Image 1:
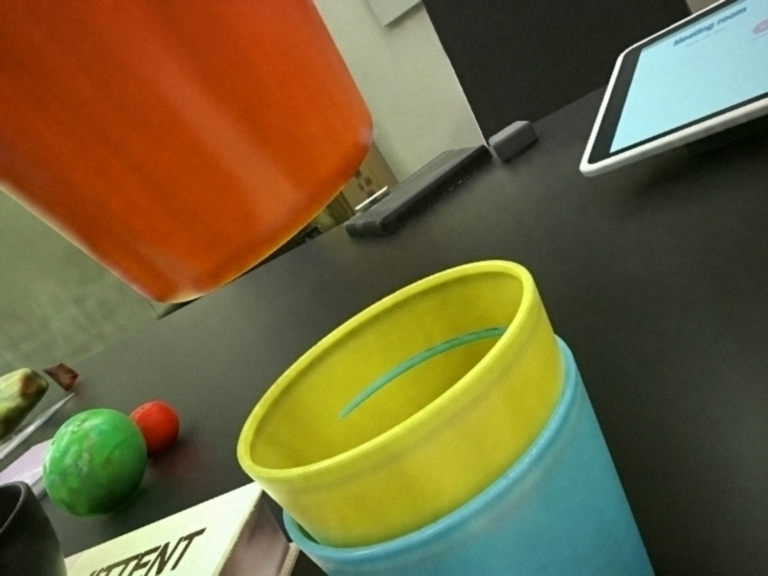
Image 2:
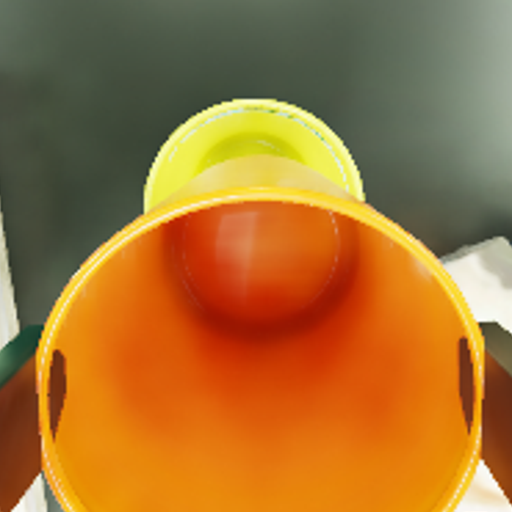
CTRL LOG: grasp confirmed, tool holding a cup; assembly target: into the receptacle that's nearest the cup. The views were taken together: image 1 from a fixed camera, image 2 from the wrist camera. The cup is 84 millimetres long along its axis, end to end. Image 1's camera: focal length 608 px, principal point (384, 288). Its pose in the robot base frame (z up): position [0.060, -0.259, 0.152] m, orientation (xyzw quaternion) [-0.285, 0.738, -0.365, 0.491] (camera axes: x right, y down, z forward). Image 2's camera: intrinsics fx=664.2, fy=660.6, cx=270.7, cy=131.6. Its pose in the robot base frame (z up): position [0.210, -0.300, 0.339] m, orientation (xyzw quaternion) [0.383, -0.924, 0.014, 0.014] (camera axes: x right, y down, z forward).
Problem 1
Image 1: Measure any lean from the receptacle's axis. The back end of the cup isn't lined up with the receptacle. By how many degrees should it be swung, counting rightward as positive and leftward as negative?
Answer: +6°

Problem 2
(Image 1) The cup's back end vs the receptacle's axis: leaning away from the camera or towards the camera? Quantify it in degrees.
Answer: Towards, 8°

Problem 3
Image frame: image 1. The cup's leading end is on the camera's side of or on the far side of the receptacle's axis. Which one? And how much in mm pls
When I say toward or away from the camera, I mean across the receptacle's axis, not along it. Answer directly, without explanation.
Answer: Camera's side, 6.6 mm
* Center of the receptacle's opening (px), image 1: (378, 352)
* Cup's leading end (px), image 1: (272, 218)
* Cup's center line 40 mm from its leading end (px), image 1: (128, 47)
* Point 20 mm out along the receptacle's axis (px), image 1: (331, 282)
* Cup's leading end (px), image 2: (260, 246)
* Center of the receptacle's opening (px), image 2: (254, 208)
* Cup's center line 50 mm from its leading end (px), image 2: (261, 322)
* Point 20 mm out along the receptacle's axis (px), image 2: (255, 214)
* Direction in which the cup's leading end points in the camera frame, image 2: [-0.02, -0.16, 0.99]
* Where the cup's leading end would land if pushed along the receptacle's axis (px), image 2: (257, 229)
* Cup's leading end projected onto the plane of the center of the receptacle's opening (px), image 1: (372, 368)

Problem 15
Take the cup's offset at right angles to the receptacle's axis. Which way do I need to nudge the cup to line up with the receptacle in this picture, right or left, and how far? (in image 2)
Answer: Left, 1.2 mm

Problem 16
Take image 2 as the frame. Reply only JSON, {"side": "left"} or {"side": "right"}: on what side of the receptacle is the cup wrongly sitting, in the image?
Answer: {"side": "right"}
